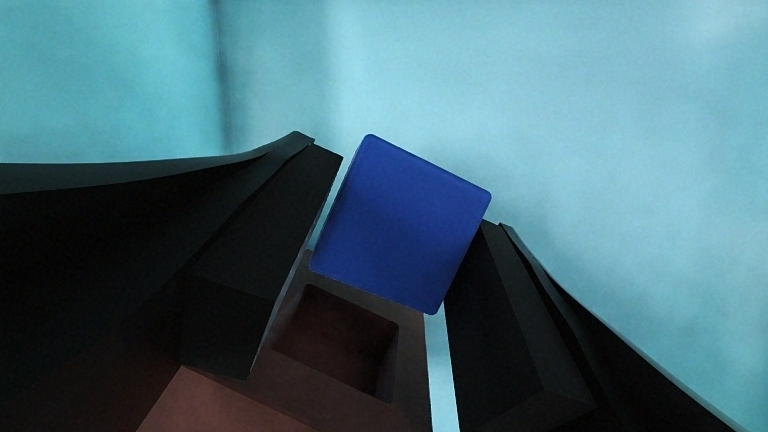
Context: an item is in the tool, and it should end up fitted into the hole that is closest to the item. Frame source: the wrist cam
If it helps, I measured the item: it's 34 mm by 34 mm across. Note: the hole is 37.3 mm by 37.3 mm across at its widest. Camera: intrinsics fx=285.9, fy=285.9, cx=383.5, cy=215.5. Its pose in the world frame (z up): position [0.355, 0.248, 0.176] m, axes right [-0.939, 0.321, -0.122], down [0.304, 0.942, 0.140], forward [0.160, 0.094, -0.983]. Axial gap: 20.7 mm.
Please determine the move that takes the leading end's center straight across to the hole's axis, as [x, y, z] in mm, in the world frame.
[0.0, 0.0, 0.0]

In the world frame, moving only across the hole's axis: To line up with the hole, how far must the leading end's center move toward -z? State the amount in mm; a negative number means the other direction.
0.0

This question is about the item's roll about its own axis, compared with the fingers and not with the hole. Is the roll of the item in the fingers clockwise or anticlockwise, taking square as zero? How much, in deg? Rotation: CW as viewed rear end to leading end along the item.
0.3° anticlockwise

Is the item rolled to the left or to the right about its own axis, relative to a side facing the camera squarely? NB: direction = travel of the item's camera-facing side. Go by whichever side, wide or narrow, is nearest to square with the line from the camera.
right
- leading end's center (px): (367, 272)
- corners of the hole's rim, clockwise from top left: (308, 282), (399, 324), (392, 406), (252, 340)
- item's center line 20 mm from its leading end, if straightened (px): (395, 210)

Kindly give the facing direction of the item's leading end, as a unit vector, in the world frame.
[0.67, 0.73, 0.11]

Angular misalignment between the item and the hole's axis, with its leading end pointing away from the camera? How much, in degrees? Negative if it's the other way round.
-6.2

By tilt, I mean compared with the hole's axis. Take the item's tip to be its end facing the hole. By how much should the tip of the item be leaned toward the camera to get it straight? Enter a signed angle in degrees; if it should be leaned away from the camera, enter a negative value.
-6.2°

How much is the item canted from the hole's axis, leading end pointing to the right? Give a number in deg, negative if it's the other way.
-0.3
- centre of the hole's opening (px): (341, 330)

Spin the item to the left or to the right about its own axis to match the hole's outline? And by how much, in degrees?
12.8° left
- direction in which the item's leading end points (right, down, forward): [-0.41, 0.91, 0.07]
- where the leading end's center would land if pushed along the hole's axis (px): (341, 331)
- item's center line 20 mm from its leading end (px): (395, 210)
